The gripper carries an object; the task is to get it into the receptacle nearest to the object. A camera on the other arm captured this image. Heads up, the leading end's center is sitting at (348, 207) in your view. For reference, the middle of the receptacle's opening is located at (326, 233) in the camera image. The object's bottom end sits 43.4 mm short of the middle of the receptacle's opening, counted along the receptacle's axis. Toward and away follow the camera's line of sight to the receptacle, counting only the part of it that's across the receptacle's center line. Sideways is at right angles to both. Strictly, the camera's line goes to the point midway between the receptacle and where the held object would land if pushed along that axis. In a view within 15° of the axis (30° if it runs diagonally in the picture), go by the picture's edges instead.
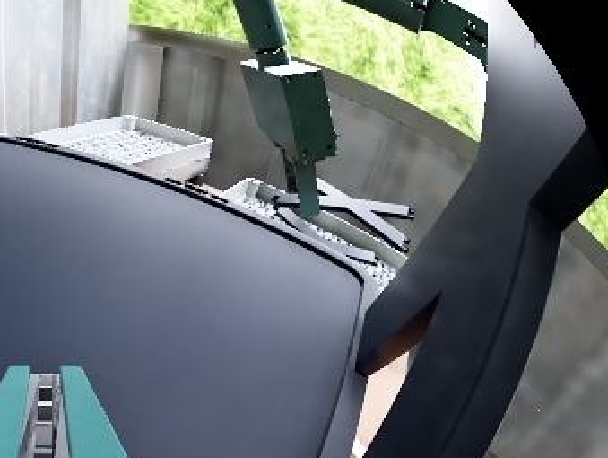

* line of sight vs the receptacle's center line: 70°

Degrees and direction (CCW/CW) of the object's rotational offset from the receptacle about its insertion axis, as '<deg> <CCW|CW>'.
3 CW

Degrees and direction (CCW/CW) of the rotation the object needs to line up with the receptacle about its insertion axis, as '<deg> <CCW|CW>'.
3 CCW

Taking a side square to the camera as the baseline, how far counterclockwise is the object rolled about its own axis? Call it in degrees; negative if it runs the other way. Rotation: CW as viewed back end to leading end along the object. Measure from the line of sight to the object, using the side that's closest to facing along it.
-7
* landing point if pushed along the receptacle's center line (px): (336, 236)

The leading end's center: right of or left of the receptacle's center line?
right
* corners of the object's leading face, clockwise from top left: (267, 205), (301, 175), (413, 213), (406, 256)

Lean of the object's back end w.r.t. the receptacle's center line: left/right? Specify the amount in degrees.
left, 10°

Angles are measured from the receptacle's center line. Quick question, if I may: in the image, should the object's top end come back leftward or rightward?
It should come back 10° rightward.
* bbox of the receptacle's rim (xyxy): [208, 177, 418, 318]
